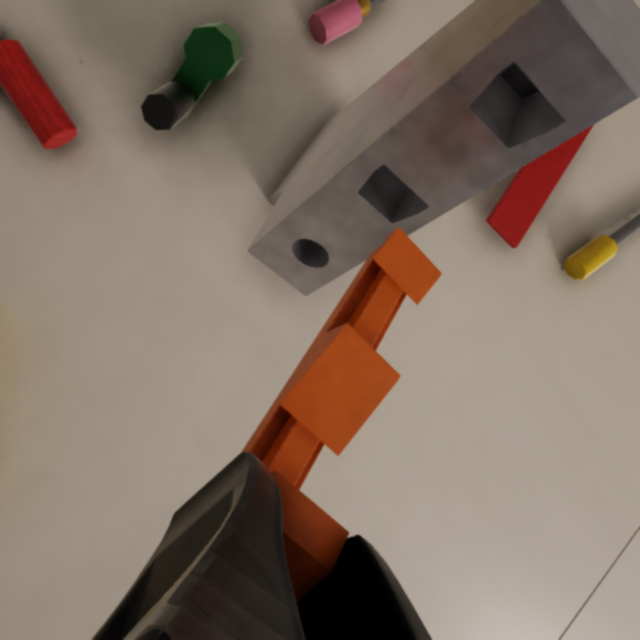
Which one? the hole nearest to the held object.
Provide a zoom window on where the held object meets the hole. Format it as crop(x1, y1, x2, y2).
crop(180, 90, 570, 480)
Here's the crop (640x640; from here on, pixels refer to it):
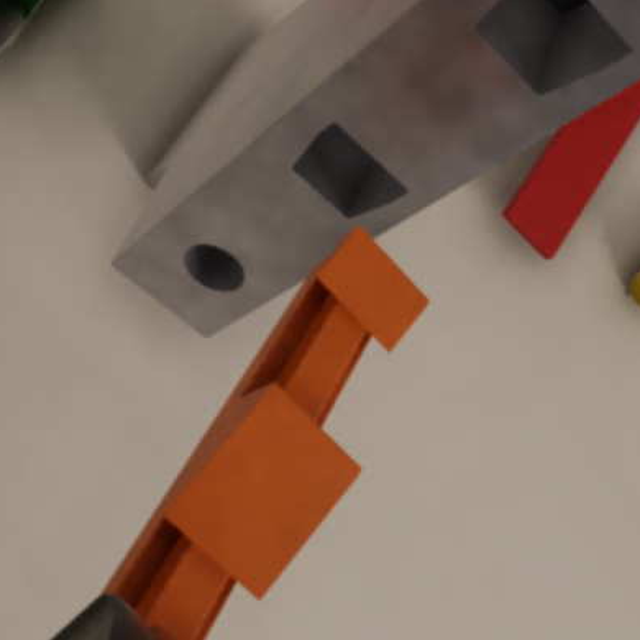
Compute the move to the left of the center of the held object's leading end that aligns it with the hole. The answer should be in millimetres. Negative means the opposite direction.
12
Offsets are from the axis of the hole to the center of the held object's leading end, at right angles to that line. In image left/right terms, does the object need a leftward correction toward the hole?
Yes
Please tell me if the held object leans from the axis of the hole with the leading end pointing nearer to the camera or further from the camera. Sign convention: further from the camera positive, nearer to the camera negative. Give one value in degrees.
4
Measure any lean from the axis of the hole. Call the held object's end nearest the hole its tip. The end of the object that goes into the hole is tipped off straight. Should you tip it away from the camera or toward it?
toward
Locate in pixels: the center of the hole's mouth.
[345, 176]
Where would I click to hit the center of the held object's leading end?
[367, 278]
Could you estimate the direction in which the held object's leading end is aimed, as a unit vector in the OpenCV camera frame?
[0.45, -0.68, 0.58]
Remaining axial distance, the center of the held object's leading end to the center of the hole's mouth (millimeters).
25 mm
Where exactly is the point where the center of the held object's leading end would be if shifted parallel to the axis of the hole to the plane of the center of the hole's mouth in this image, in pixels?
[400, 191]
